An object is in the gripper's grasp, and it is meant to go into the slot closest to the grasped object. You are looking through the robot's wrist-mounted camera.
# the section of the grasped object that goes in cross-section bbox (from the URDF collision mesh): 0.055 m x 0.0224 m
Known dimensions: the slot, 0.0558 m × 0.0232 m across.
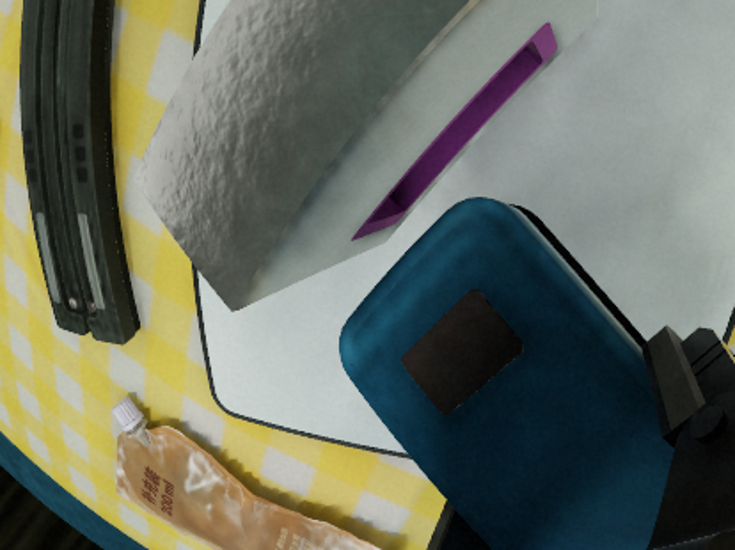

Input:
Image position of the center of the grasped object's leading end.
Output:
[415, 264]
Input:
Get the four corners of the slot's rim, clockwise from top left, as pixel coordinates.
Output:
[532, 39], [544, 60], [403, 212], [365, 224]
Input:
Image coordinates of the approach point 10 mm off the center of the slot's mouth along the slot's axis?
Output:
[486, 164]
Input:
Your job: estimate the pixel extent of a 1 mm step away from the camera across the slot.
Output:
1.1
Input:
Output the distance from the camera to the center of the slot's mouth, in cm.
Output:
11.8 cm
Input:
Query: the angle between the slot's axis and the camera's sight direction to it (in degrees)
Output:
77°
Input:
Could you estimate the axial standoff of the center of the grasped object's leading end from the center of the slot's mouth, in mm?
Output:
15 mm
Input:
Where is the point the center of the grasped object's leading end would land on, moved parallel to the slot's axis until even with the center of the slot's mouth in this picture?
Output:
[372, 219]
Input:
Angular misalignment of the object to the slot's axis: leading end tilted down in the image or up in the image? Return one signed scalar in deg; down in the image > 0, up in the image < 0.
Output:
-5
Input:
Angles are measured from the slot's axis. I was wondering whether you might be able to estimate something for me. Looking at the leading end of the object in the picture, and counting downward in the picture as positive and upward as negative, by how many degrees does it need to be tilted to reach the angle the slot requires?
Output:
+5°
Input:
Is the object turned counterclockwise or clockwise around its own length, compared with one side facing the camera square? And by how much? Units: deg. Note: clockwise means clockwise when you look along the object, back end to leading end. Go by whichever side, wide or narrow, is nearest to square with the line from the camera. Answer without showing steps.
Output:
Counterclockwise, 25°
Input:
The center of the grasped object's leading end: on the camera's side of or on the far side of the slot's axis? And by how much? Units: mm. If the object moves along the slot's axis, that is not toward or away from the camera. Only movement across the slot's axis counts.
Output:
Camera's side, 2 mm
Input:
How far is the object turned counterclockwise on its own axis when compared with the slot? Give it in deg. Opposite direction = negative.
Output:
0
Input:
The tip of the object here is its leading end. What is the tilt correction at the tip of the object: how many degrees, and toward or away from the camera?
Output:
12° toward the camera
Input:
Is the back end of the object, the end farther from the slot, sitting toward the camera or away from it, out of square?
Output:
Toward the camera
